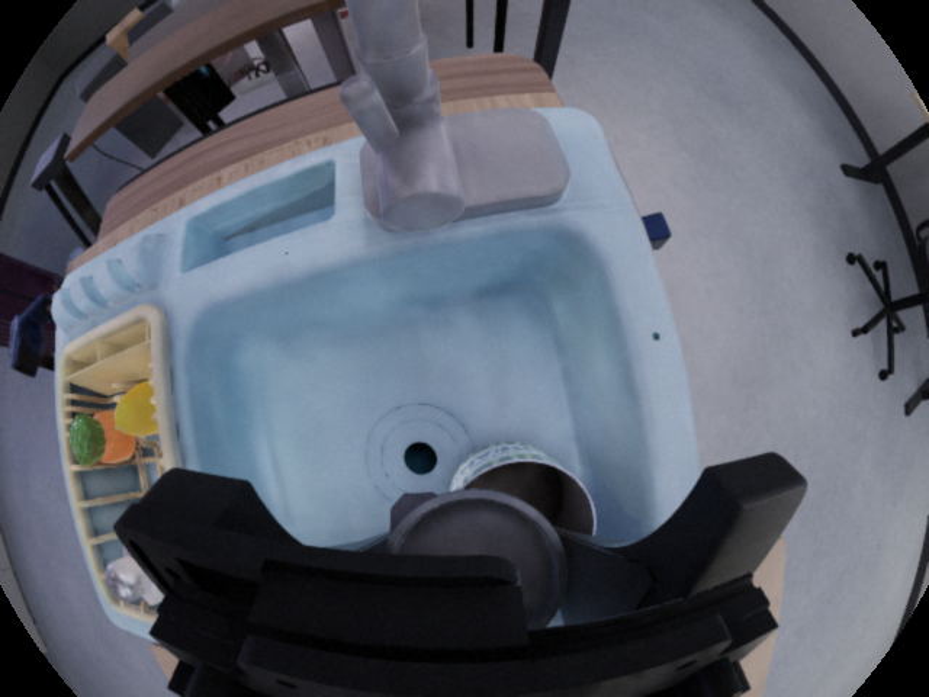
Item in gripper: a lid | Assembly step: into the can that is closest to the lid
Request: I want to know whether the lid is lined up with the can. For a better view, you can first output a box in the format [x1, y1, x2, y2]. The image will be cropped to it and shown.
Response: [250, 247, 700, 697]
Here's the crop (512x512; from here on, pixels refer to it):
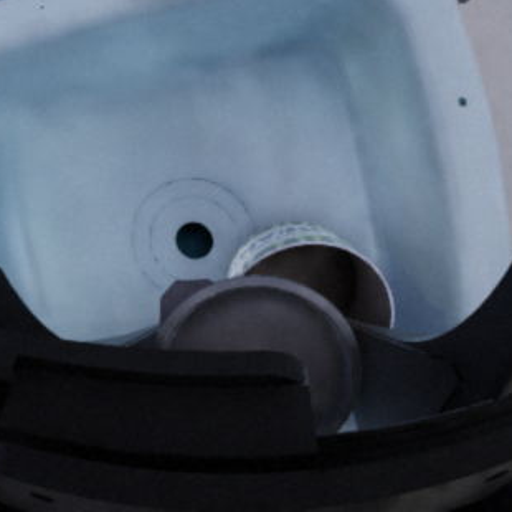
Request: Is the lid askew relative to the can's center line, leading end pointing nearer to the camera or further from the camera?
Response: further
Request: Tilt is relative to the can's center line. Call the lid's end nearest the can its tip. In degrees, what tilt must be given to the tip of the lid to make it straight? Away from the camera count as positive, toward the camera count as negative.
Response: -13°
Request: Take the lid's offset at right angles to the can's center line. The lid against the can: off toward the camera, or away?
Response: away
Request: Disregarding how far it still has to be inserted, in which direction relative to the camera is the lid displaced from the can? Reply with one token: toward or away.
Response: away
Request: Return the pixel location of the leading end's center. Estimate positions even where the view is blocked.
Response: (255, 370)
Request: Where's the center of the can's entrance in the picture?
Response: (309, 326)
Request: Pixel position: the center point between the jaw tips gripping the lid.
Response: (251, 331)
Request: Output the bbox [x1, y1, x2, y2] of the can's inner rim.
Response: [222, 244, 390, 396]
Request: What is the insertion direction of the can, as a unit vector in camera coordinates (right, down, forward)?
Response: [0.01, 0.13, 0.99]
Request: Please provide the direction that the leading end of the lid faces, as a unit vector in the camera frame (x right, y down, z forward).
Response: [0.02, 0.35, 0.94]
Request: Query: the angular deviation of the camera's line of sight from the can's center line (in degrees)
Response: 24°
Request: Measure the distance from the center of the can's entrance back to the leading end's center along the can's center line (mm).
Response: 11.0 mm
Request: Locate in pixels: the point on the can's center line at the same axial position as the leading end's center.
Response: (313, 338)
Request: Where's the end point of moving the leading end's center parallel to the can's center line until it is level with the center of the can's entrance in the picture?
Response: (254, 356)
